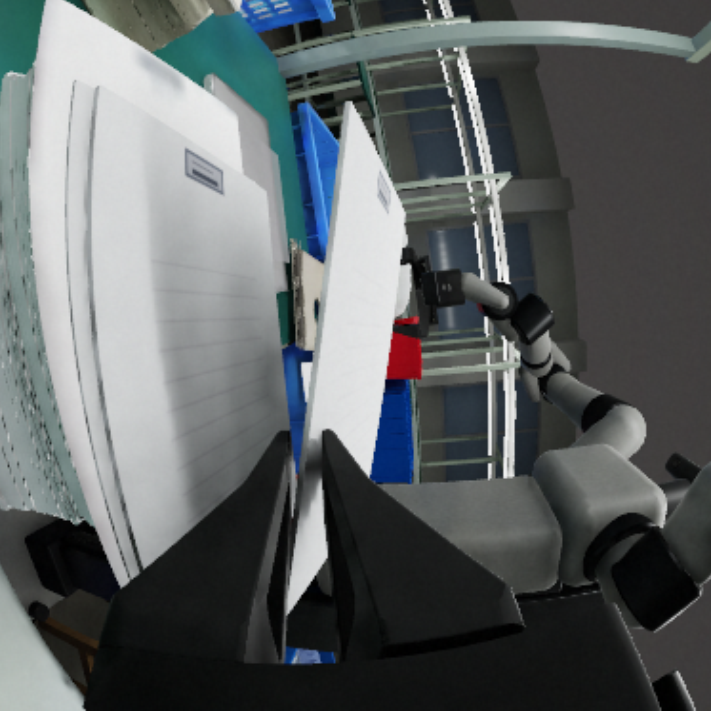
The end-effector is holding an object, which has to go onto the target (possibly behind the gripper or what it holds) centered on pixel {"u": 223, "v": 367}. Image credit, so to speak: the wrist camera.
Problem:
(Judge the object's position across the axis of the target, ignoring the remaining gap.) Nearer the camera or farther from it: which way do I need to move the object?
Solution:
Nearer the camera.
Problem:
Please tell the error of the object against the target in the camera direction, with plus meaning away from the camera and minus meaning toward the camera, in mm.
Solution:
+34.2 mm
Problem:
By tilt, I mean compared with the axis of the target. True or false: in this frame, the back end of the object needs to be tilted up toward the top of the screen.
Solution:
True
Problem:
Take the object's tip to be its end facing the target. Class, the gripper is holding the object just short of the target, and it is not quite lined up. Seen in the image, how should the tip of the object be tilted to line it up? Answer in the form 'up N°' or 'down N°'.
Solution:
down 13°
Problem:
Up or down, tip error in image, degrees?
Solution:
Up 13°
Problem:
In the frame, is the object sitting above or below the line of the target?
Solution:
Below
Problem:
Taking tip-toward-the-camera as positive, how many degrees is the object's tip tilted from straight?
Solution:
-3 degrees
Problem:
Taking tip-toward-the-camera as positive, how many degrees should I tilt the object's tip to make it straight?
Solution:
3 degrees
